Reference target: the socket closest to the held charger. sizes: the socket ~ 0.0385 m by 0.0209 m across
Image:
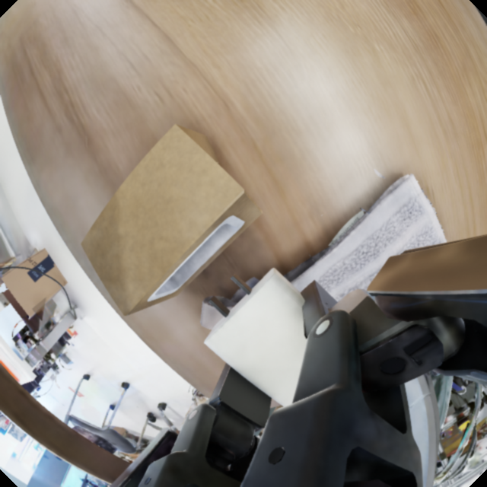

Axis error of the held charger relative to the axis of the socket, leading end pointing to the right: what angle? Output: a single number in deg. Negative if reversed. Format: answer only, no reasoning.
-5

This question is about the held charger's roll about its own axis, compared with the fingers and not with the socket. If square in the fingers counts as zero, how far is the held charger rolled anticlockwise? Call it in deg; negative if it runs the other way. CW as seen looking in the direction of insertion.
-9

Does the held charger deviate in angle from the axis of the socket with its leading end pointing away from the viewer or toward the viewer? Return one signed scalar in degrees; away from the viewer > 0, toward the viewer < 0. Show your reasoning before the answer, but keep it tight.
If it were straight, the held charger would be seen about 86° from end-on
It's seen about 90° from end-on
Its back end leans 90 - 86 = 4° away from the viewer, so its leading end points toward the viewer
Answer: -4

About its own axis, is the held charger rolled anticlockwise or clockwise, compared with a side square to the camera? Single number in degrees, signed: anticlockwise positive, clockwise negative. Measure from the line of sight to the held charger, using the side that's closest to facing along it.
17

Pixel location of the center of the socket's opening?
[196, 260]

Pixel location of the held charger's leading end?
[221, 287]

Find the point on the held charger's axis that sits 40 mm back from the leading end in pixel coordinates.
[295, 353]

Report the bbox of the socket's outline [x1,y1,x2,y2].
[152, 222, 239, 296]

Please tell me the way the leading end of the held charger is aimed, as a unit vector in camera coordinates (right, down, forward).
[-0.72, -0.69, 0.07]

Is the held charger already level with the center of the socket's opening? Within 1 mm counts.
No

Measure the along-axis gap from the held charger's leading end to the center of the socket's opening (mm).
13.7 mm

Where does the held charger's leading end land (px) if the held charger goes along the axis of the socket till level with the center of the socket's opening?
[198, 260]

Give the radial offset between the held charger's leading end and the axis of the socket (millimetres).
1.8 mm
